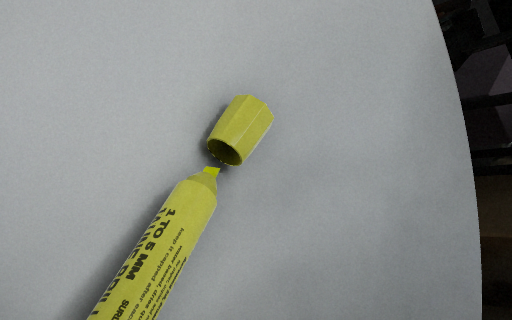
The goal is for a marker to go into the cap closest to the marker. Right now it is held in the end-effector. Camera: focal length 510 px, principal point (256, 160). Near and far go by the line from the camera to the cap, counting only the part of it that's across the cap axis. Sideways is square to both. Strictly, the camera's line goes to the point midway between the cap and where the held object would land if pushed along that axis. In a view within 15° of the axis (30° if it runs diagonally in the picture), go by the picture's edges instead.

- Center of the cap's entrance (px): (223, 152)
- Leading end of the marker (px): (215, 166)
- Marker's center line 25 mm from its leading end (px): (186, 215)
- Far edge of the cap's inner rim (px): (219, 159)
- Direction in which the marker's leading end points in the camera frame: [0.34, -0.65, 0.67]
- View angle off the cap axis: 63 degrees
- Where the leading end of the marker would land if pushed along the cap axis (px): (225, 152)
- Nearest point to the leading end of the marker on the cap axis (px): (214, 166)

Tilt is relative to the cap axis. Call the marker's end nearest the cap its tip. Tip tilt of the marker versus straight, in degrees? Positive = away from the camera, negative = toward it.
+14°

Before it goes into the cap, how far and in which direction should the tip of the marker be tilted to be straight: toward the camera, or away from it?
14° toward the camera

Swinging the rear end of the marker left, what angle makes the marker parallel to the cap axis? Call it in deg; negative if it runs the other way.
4

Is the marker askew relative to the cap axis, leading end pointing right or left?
Left
